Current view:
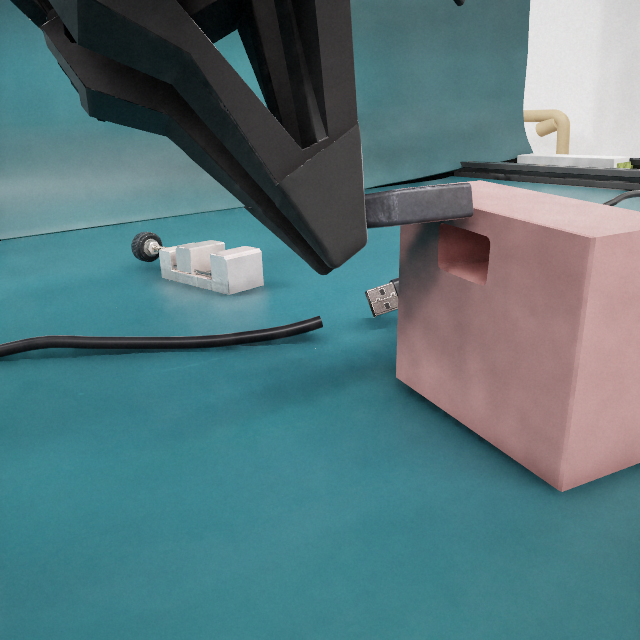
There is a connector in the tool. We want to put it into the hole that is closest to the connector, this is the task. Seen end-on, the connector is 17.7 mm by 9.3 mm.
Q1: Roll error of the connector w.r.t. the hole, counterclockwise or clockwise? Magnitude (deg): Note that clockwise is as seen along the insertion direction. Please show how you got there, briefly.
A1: Across its leading end, its midline runs from (453, 185) to (456, 219)
Matched to the hole, that would run from (456, 185) to (454, 218)
So it's rolled about 14° counterclockwise
So: counterclockwise, 14 deg
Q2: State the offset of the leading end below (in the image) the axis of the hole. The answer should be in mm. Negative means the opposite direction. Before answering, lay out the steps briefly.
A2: Leading end at (455, 202), hole at (462, 253)
Gap along the axis ≈ 1.4 mm
Pushed straight in, it lands at (459, 201)
Its miss has a component of 51.8 px toward the top of the picture
Scale that way ≈ 3.65 px/mm
Offset = 51.8 / 3.65 = 14.2 mm
So: -14.2
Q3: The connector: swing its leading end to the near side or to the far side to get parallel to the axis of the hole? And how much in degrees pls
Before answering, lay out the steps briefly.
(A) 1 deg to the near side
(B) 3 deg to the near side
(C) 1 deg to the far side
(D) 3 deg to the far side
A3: If it were straight, the connector would be seen about 53° from end-on
It's seen about 56° from end-on
Its tail end leans 56 - 53 = 3° to the far side, so its leading end points to the near side
So: D
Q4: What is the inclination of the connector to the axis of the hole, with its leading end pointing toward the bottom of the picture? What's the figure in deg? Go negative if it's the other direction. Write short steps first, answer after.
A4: Leading end at (455, 202)
20 mm back along its center line: (390, 208)
If it were straight, that would be at (393, 209)
The difference has a component of 1.2 px toward the top of the picture
At about 3.87 px/mm, that's 1.2 / 3.87 = 0.3 mm
Its tail end leans asin(0.3 / 20) = 1° that way, so its leading end points toward the bottom of the picture
So: 1
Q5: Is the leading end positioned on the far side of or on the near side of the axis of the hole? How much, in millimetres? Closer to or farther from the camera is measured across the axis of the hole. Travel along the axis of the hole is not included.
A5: near side, 1.3 mm
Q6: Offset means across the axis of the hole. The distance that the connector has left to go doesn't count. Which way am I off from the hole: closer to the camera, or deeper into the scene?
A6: Closer to the camera.
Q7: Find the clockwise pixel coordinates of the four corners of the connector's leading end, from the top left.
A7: (436, 188), (472, 181), (475, 217), (439, 221)
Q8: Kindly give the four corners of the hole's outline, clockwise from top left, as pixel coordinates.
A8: (439, 221), (490, 237), (486, 288), (437, 268)
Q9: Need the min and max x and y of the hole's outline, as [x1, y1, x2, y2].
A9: [437, 221, 490, 288]
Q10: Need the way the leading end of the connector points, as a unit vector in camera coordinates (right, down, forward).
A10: [0.92, -0.15, 0.36]
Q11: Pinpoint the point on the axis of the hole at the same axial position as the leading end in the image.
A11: (458, 254)
